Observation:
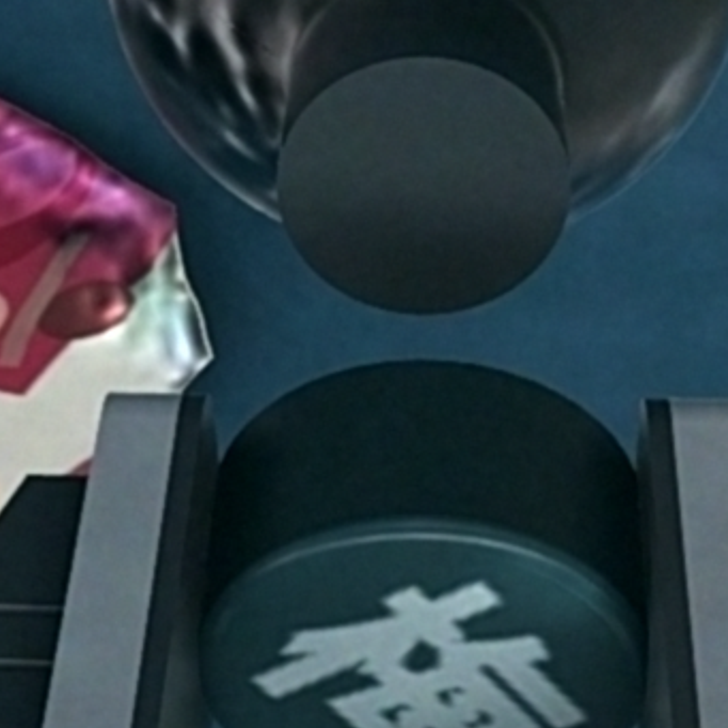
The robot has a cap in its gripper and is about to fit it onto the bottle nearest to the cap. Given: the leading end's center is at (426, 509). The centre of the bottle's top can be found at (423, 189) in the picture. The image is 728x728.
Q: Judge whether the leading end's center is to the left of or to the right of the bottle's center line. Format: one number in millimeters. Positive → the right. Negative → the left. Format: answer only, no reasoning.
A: 0.6

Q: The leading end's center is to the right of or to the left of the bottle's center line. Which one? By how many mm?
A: right, 0.6 mm

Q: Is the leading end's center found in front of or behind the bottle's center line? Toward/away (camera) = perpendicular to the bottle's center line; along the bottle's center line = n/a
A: behind

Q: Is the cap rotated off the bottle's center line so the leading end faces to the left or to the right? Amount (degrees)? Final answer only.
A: 0 degrees

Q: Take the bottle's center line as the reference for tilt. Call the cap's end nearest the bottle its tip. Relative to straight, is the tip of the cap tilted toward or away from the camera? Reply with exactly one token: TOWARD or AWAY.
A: TOWARD
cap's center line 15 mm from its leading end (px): (422, 686)
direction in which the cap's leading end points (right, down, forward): [0.04, -0.63, 0.78]
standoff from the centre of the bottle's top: 35.0 mm
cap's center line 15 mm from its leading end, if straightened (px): (425, 652)
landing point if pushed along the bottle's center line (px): (429, 253)
